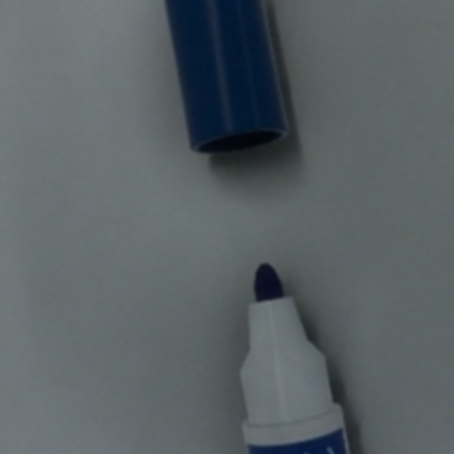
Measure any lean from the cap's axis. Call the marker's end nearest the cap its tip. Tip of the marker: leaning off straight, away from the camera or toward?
Away
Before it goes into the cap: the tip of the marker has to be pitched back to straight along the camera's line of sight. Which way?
Toward the lens
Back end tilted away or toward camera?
toward
